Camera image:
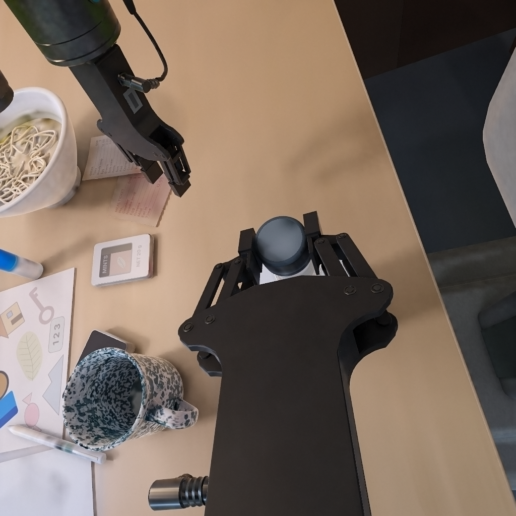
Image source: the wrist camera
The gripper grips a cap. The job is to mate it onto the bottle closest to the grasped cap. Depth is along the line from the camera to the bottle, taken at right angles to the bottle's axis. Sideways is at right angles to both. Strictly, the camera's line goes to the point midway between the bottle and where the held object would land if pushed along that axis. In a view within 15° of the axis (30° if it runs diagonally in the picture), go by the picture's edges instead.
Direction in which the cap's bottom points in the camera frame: [0.31, 0.35, 0.88]
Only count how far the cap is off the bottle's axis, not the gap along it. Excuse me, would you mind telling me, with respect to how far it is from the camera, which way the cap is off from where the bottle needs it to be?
Too far from the camera
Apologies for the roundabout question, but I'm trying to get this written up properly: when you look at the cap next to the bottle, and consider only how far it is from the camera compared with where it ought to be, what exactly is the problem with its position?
It's too far from the camera
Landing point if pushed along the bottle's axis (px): (289, 255)
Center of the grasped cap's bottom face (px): (287, 251)
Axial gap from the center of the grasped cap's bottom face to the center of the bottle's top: 7 mm
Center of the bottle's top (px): (291, 258)
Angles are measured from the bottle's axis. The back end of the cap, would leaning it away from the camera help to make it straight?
No
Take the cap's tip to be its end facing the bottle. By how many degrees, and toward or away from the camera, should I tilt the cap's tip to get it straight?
3 degrees, away from the camera.
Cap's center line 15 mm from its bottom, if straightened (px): (281, 242)
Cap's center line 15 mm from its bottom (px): (280, 241)
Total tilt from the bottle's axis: 4°
